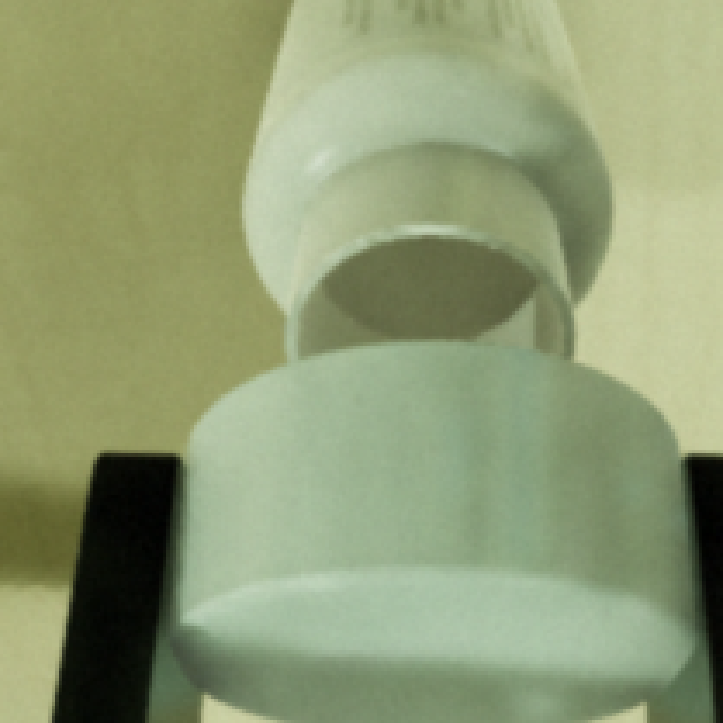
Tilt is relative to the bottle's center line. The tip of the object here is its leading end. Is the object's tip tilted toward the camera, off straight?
Yes.
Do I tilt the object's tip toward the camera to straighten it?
No.
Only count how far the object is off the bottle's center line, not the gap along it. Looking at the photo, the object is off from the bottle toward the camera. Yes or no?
Yes
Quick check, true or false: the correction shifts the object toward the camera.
False
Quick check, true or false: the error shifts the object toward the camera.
True
